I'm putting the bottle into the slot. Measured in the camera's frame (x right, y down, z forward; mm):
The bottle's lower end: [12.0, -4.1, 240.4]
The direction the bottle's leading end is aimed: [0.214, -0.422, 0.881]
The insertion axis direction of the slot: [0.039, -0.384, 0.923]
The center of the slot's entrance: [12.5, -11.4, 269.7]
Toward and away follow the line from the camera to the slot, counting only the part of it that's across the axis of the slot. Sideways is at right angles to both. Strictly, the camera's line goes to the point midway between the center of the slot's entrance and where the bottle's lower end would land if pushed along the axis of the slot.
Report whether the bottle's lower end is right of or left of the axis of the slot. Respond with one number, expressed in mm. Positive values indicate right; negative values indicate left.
0.8

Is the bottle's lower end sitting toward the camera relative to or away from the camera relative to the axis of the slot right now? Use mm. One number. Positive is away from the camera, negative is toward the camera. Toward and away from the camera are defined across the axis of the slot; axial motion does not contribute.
-4.5

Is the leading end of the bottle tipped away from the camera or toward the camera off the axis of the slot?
Toward

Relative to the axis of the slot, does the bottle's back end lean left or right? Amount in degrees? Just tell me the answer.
Left, 10.3°
